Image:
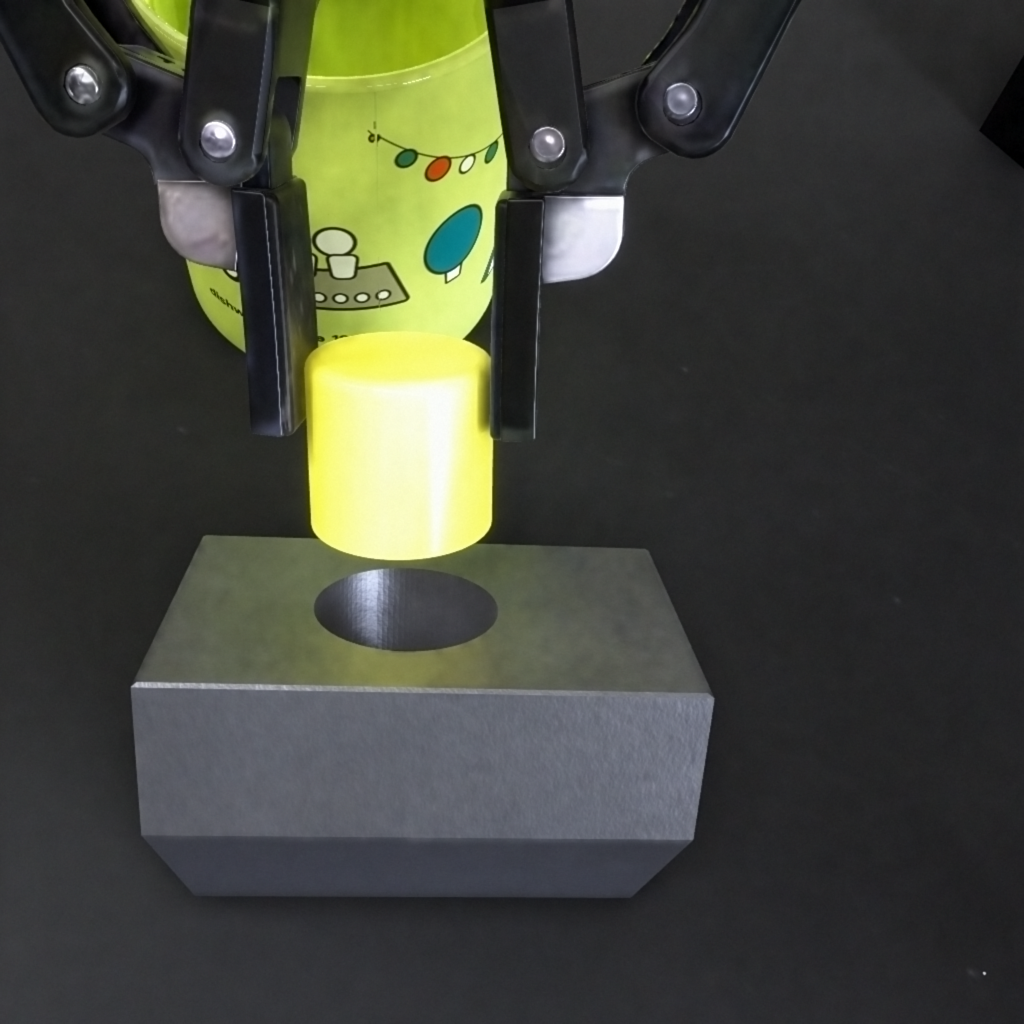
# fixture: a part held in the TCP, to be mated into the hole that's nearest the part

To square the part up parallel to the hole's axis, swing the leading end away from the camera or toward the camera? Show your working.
If it were straight, the part would be seen about 68° from end-on
It's seen about 65° from end-on
Its back end leans 68 - 65 = 3° toward the camera, so its leading end points away from the camera
Answer: toward
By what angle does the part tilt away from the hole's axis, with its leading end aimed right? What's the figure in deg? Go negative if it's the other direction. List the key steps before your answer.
Leading end at [402, 519]
20 mm back along its center line: [400, 409]
If it were straight, that would be at [405, 407]
The difference has a component of 4.9 px left
At about 6.1 px/mm, that's 4.9 / 6.1 = 0.8 mm
Its back end leans asin(0.8 / 20) = 2° that way, so its leading end points right
Answer: 2
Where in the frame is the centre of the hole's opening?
[406, 606]
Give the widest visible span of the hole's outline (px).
184 px
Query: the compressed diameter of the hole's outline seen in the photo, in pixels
83 px
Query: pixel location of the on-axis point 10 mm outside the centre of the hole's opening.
[408, 554]
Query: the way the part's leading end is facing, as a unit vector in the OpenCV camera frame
[-0.03, 0.91, 0.42]
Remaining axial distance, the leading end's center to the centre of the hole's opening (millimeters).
16.1 mm
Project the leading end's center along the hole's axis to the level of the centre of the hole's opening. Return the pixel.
[399, 603]
